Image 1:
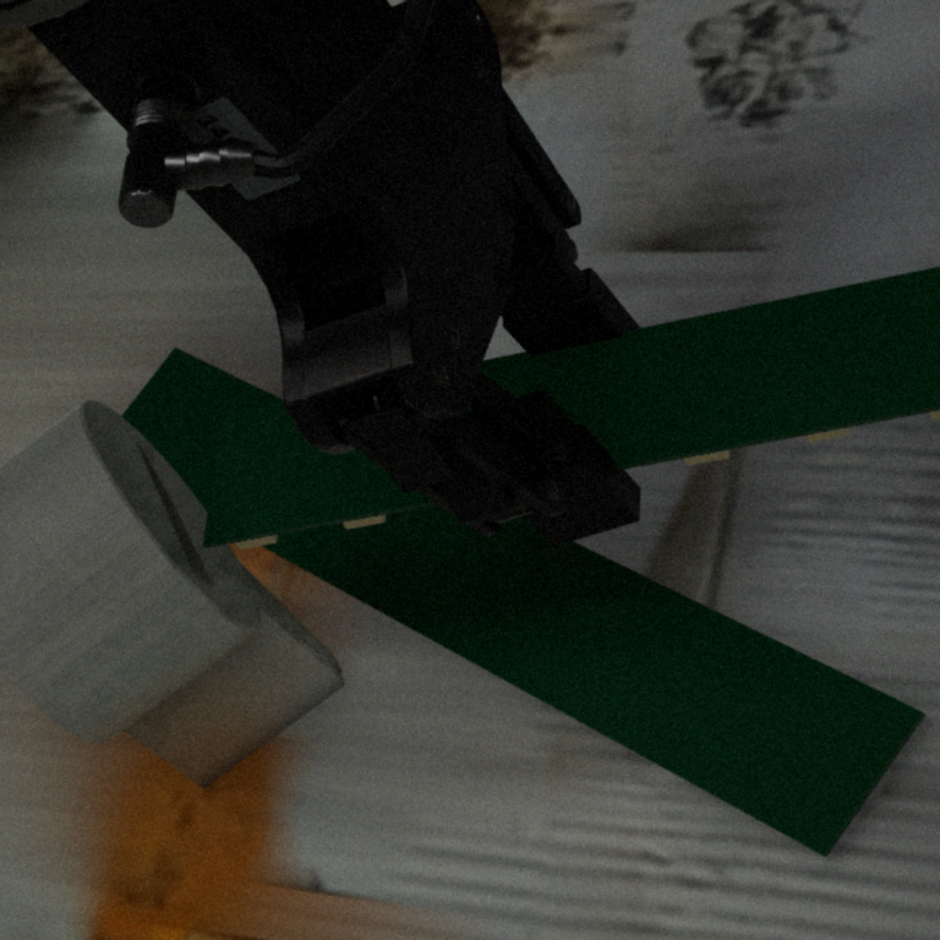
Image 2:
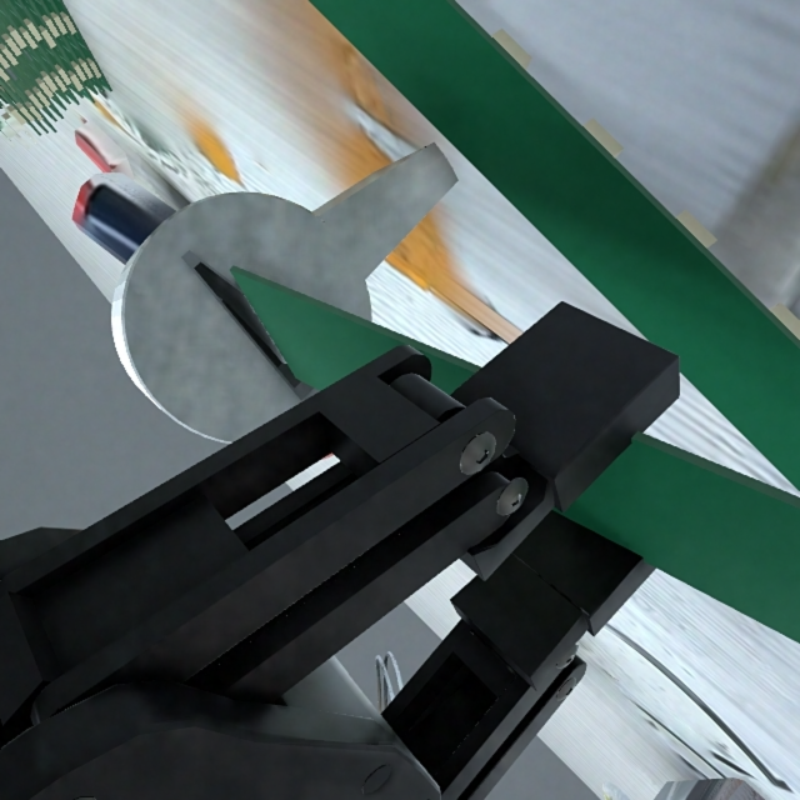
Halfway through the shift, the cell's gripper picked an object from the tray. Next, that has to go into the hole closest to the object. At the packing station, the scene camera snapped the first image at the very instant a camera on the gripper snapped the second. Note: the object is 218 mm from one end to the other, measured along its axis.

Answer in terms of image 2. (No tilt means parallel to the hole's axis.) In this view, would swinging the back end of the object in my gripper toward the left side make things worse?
No
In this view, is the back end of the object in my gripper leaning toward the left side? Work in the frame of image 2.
No
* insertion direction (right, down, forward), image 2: [-0.42, -0.10, 0.90]
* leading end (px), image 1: (215, 483)
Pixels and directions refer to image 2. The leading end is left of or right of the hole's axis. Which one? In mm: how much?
0.2 mm right
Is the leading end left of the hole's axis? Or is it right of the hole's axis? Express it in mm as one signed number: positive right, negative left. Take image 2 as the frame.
0.2
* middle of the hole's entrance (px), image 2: (256, 321)
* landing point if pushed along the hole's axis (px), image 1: (174, 514)
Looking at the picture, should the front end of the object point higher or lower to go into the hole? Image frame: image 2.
lower
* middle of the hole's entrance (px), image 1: (173, 513)
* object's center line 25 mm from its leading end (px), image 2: (354, 362)
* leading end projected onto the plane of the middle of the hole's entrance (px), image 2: (258, 322)
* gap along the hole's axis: 9.9 mm
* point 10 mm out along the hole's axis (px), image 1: (215, 481)
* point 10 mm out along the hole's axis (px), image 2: (268, 320)
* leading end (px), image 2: (269, 322)
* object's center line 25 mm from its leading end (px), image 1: (335, 459)
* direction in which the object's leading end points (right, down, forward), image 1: [-0.92, 0.18, 0.35]
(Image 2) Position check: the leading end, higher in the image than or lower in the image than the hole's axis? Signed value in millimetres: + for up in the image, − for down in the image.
-0.3
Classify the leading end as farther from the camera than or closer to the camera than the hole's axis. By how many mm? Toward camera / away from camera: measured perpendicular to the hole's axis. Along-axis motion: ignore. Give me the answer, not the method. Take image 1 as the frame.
0.3 mm closer
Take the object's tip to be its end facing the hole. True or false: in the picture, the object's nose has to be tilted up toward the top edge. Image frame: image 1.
False
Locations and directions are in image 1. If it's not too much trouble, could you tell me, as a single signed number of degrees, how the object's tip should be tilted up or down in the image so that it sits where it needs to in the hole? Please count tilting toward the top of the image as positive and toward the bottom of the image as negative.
-23.3°
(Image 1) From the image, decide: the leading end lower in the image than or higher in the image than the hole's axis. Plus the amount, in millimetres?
0.2 mm lower
